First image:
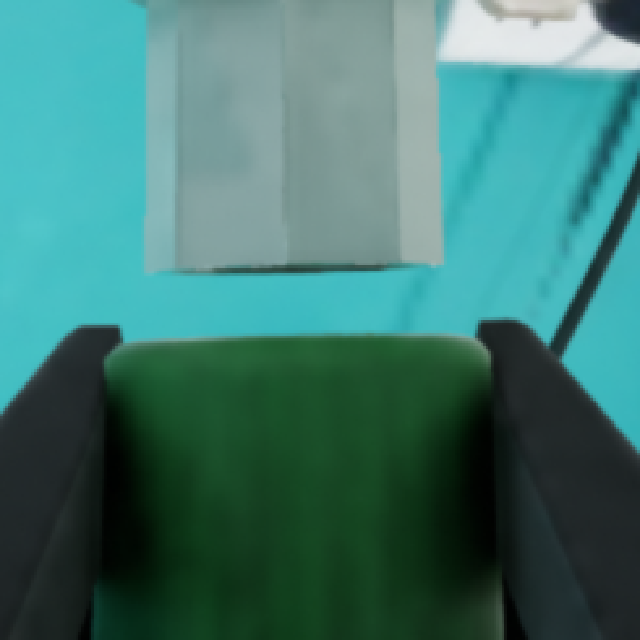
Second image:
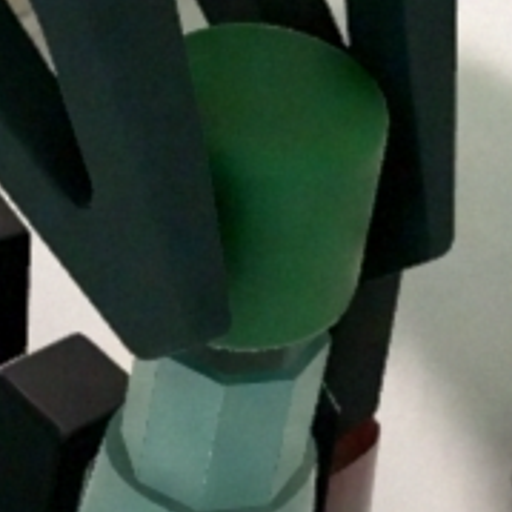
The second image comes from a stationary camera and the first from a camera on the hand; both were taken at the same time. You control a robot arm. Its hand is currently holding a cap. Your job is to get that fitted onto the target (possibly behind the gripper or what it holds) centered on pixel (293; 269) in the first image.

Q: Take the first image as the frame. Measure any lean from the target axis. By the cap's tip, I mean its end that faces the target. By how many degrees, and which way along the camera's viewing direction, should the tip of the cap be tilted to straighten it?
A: 2° toward the camera

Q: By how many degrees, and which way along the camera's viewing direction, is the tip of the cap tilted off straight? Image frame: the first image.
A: 2° away from the camera

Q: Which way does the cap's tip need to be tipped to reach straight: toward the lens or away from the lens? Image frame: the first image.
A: Toward the lens, by 2°.

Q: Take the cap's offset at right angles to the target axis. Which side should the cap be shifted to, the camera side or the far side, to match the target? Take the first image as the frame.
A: The far side, 2 mm.
